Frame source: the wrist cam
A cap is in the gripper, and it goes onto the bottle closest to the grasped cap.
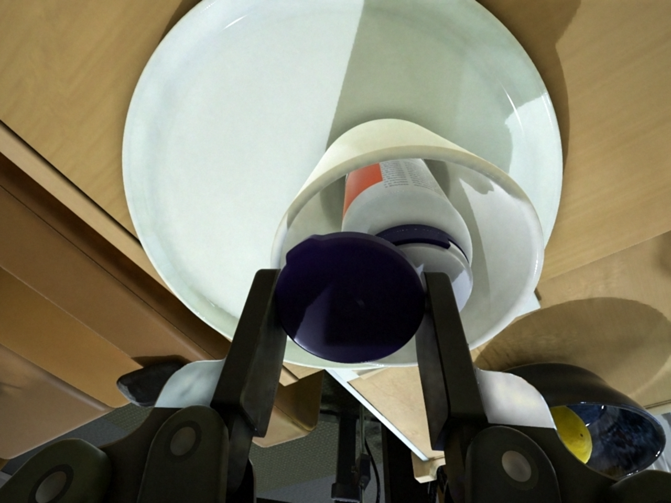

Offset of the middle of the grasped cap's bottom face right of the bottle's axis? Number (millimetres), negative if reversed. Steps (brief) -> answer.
Leading end at [347, 296], bottle at [412, 294]
Gap along the axis ≈ 13.1 mm
Pushed straight on, it lands at [348, 268]
Its miss has a component of 60.6 px left
Scale that way ≈ 3.28 px/mm
Offset = 60.6 / 3.28 = 18.5 mm
=> -18.5

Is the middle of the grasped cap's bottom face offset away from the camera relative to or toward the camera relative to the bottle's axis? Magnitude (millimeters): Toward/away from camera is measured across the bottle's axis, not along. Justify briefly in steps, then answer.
Leading end at [347, 296], bottle at [412, 294]
Gap along the axis ≈ 13.1 mm
Pushed straight on, it lands at [348, 268]
Its miss has a component of 31.8 px toward the camera
Scale that way ≈ 2.58 px/mm
Offset = 31.8 / 2.58 = 12.3 mm
=> Toward, 12.3 mm

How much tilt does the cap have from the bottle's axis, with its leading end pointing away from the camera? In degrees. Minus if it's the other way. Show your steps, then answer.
If it were straight, the cap would be seen about 41° from end-on
It's seen about 34° from end-on
Its tail end leans 41 - 34 = 7° toward the camera, so its leading end points away from the camera
=> 7
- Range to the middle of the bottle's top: 9.9 cm
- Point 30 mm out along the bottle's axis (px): [431, 379]
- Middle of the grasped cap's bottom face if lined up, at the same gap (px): [419, 325]
